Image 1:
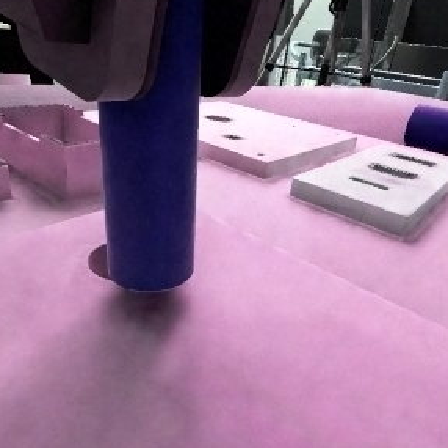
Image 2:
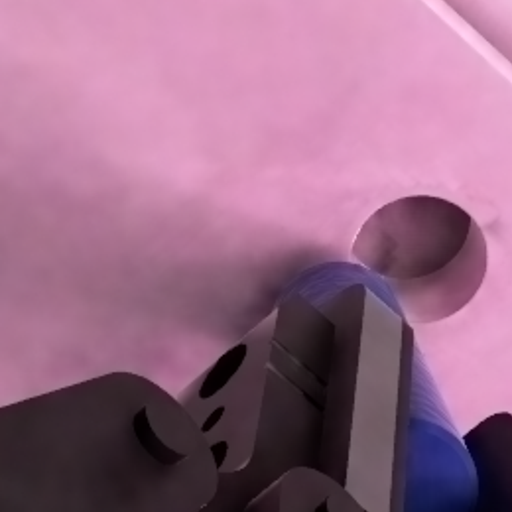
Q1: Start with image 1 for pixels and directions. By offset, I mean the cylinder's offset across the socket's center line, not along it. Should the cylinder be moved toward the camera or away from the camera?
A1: away from the camera

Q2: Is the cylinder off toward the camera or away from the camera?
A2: toward the camera

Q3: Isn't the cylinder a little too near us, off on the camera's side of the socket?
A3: Yes

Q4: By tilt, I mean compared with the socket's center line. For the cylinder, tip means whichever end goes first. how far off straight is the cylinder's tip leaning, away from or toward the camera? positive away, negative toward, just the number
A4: -3.8°

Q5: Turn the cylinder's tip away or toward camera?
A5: away

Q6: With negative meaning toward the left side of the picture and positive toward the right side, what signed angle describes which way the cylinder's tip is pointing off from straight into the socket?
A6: +2.8°

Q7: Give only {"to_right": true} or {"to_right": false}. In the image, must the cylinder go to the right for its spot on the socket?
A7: {"to_right": false}
